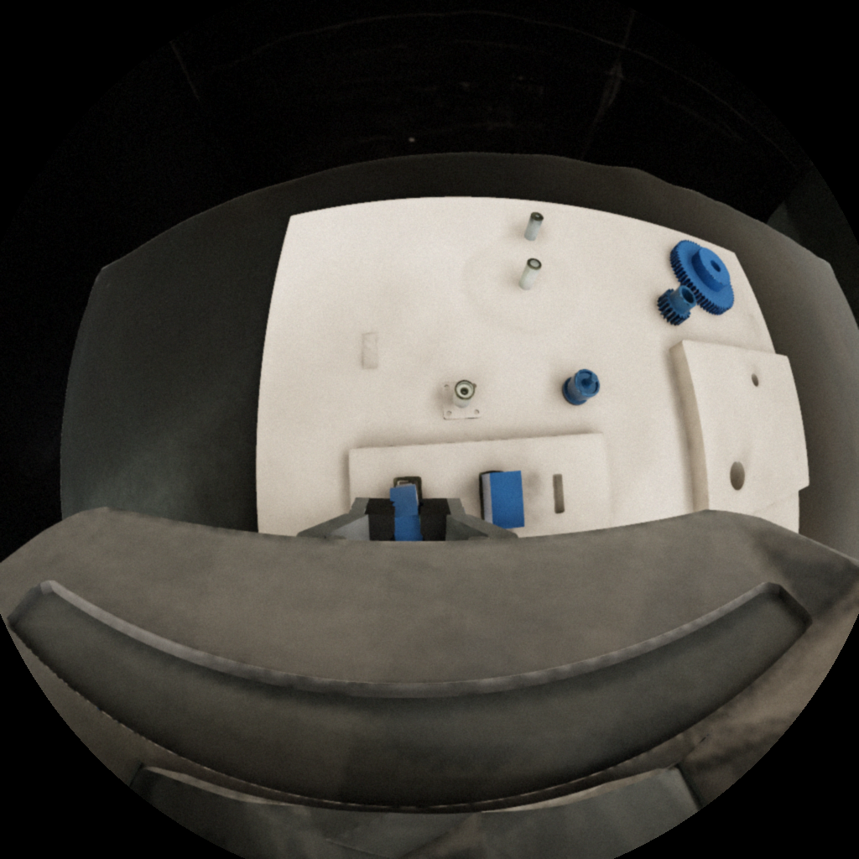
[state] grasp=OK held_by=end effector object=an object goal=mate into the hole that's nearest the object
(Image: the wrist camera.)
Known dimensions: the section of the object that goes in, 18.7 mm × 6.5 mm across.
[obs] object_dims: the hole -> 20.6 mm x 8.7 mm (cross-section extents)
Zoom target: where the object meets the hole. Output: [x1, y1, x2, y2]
[350, 470, 460, 580]
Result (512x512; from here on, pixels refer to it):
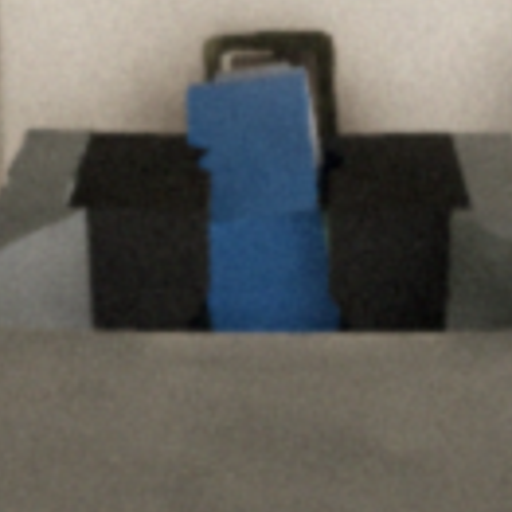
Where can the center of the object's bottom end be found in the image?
[270, 169]
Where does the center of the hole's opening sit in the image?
[273, 165]
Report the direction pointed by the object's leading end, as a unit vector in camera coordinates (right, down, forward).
[-0.06, -0.07, 1.00]
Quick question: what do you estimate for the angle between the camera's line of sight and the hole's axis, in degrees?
5 degrees
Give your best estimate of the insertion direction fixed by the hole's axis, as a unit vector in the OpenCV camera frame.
[0.01, 0.18, 0.98]
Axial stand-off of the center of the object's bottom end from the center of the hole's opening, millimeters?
Unclear from nearly end-on: probably 0 to 10 mm. A look from the side would help.
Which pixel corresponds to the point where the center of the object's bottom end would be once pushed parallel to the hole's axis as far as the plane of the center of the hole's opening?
[272, 167]
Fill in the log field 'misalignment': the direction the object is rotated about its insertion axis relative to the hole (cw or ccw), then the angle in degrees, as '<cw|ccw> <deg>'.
ccw 6
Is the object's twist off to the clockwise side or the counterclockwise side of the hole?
counterclockwise
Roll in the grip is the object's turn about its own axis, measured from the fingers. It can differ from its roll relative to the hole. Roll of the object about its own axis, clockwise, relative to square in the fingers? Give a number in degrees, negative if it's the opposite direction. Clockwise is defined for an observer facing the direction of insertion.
-10
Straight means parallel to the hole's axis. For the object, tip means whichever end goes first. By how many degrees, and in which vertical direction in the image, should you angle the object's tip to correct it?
14° down
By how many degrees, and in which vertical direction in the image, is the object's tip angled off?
14° up
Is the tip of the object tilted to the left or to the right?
The tip is tilted to the left.
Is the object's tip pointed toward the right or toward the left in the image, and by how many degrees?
Toward the left, 4°
